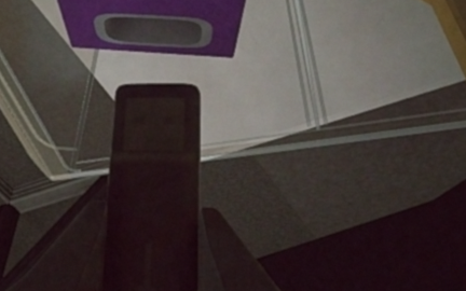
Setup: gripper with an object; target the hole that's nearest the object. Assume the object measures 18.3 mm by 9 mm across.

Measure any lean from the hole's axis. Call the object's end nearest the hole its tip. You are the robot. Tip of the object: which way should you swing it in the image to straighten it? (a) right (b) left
a
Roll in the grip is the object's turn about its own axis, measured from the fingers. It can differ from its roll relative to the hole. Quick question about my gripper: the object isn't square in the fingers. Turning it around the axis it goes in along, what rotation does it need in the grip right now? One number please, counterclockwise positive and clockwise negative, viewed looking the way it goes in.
-6.0°
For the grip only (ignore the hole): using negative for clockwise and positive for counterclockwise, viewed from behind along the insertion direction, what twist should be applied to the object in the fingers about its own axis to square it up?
-6.0°
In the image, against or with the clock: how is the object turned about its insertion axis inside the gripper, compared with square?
against the clock
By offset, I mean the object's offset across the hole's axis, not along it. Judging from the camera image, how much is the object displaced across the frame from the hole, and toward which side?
2.3 mm toward the right
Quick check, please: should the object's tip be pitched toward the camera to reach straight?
Yes
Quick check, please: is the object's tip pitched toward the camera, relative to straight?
No
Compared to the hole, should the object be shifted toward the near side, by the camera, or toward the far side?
Toward the near side, 11.8 mm.
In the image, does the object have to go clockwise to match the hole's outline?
Yes.
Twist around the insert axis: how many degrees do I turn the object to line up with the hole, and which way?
3.7°, clockwise
